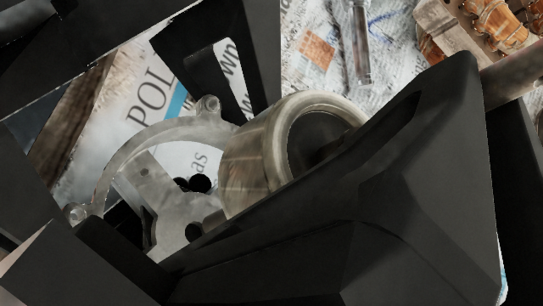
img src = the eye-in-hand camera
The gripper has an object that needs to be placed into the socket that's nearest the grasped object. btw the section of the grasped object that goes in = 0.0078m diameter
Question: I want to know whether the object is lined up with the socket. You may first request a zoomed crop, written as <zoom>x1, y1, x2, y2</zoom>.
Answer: <zoom>150, 190, 250, 290</zoom>
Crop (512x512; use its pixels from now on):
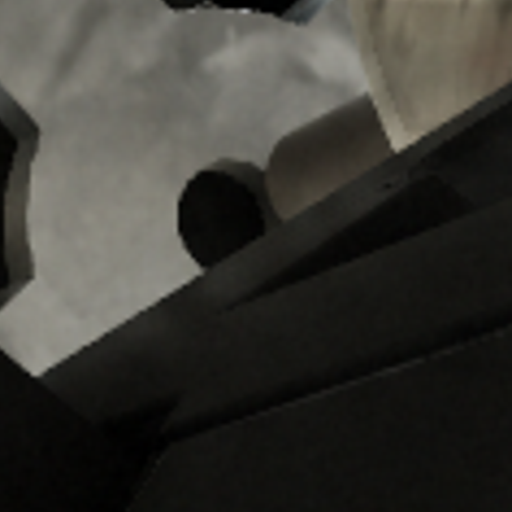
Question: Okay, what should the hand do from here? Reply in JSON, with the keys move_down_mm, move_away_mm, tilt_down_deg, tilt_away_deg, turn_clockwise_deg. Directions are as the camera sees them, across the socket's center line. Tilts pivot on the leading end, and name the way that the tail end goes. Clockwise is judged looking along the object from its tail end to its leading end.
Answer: {"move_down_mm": 0.1, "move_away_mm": -3.7, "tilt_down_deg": 2, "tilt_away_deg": -7, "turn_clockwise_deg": 0}
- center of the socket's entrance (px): [233, 219]
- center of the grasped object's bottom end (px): [315, 182]
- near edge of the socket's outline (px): [182, 240]
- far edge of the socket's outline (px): [284, 198]
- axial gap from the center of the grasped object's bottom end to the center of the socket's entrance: 6.5 mm
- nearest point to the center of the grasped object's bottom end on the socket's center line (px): [270, 203]
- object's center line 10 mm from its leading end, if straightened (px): [377, 156]
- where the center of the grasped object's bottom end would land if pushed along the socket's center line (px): [278, 198]
